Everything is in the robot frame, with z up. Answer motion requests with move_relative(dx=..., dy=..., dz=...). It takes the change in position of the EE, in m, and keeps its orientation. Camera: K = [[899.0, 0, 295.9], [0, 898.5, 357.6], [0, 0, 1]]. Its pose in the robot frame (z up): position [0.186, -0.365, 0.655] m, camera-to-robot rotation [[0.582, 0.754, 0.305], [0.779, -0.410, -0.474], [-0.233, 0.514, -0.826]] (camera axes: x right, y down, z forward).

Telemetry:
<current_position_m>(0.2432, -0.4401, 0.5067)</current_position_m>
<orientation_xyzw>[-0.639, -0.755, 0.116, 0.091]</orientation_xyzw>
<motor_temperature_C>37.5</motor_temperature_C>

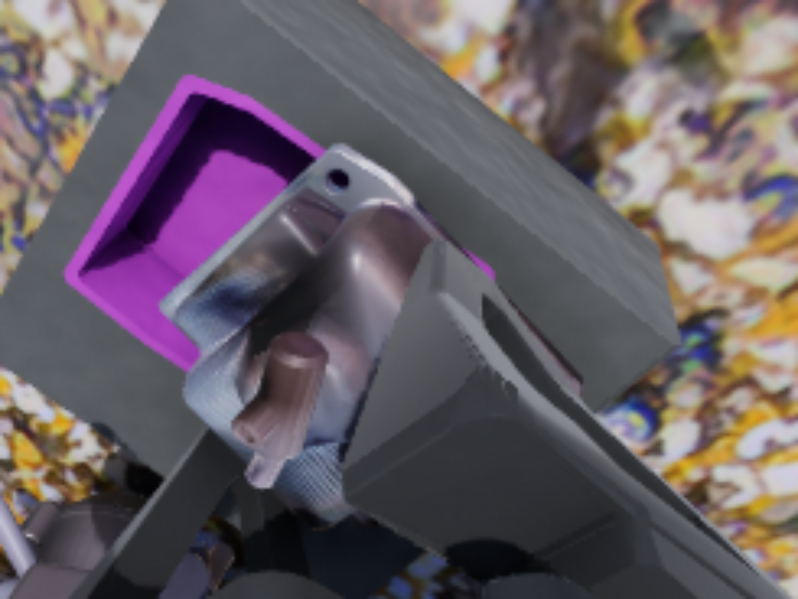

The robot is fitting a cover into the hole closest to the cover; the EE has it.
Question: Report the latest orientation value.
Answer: [-0.639, -0.755, 0.116, 0.091]
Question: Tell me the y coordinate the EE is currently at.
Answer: -0.4401 m
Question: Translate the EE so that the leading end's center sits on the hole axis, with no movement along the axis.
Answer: move_relative(dx=-0.0189, dy=-0.0148, dz=0.0000)
